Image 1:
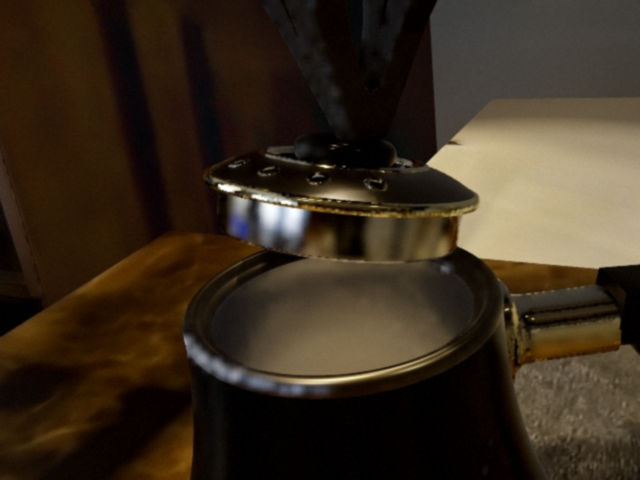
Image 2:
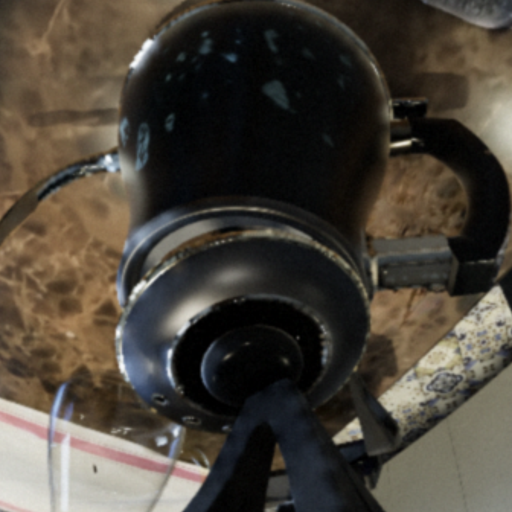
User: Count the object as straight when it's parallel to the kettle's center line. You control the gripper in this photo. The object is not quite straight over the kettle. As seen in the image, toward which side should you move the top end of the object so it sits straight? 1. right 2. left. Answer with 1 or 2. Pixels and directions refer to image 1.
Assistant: 2

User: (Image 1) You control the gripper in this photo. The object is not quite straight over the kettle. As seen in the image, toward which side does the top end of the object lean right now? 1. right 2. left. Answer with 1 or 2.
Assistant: 1

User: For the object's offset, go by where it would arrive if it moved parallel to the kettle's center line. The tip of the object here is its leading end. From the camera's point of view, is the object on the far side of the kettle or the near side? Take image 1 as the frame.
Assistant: The far side

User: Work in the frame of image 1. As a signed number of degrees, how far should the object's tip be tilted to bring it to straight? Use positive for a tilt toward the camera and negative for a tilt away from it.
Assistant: -10.3°

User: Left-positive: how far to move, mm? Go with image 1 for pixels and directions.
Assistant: 1.2 mm
